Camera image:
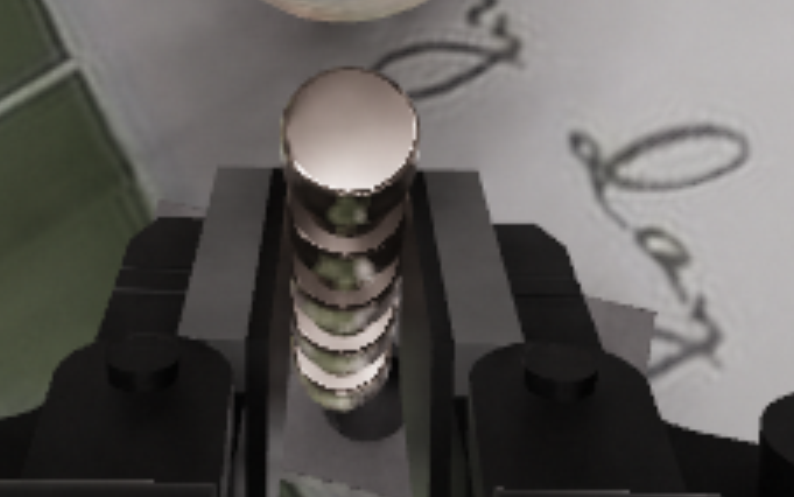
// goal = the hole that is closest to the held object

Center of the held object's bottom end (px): (340, 378)
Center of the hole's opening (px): (366, 387)
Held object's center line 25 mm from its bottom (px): (342, 319)
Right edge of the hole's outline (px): (417, 386)
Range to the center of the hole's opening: 22.4 cm
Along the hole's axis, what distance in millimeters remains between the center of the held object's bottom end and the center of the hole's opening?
Hard to tell when looking along the axis: probably 6 to 29 mm. A look from the side would help.
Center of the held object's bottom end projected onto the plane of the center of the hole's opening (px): (350, 388)
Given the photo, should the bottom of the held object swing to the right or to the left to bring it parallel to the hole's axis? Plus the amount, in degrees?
8 degrees right
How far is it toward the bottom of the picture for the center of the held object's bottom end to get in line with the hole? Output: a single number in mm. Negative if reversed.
-0.1
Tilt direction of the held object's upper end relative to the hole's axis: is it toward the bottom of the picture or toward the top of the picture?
Up
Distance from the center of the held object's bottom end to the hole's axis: 2.1 mm
